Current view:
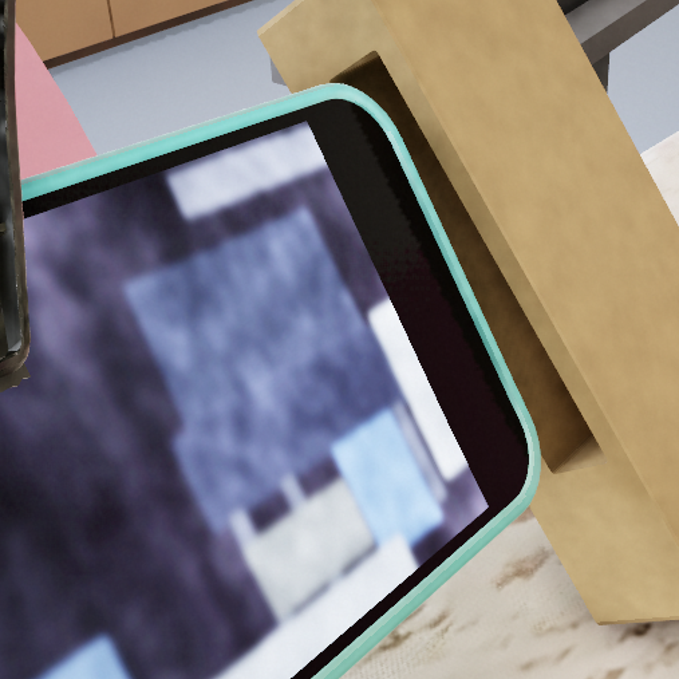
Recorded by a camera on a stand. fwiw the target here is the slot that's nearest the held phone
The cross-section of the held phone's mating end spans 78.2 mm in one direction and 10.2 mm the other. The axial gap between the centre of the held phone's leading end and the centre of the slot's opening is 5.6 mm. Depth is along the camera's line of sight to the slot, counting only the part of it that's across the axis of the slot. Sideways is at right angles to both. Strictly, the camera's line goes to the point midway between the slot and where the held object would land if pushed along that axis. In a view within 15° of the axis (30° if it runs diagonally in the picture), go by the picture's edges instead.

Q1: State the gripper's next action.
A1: Tilt the held phone's back end 3.5° down in the image and 9.3° away from the camera, pivoting on its leading end. Then guide it straight in.
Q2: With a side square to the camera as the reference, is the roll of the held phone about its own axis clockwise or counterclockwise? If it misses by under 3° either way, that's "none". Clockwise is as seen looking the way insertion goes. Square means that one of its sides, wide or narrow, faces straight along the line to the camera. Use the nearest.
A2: clockwise
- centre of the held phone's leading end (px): (447, 284)
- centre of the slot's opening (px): (467, 271)
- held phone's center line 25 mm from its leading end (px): (361, 334)
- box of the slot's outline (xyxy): [327, 48, 609, 475]
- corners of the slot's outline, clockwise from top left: (327, 81), (375, 48), (609, 463), (551, 475)
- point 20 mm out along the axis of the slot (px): (396, 323)
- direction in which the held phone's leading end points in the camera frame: [0.56, -0.33, 0.76]
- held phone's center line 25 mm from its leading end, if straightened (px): (353, 352)
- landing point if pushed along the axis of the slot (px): (466, 271)
